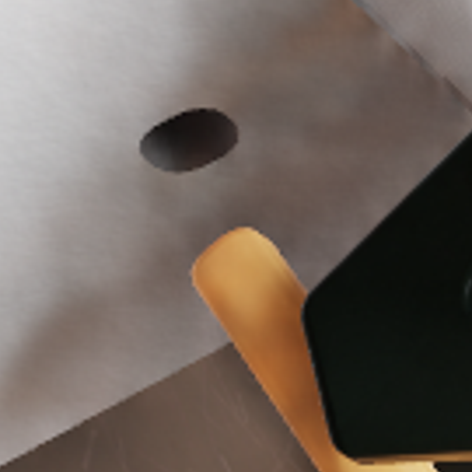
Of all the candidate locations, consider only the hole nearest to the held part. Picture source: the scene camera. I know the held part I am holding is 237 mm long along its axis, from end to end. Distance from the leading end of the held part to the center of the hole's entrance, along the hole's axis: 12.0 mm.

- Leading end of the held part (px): (226, 254)
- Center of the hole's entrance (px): (189, 141)
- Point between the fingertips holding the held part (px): (362, 409)
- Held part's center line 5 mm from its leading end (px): (256, 297)
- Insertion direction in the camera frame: [-0.27, -0.83, 0.48]
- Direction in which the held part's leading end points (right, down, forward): [-0.52, -0.72, 0.46]
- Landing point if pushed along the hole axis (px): (193, 139)
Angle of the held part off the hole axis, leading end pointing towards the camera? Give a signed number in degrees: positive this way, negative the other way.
-1
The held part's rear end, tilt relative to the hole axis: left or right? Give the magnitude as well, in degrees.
Right, 16 degrees
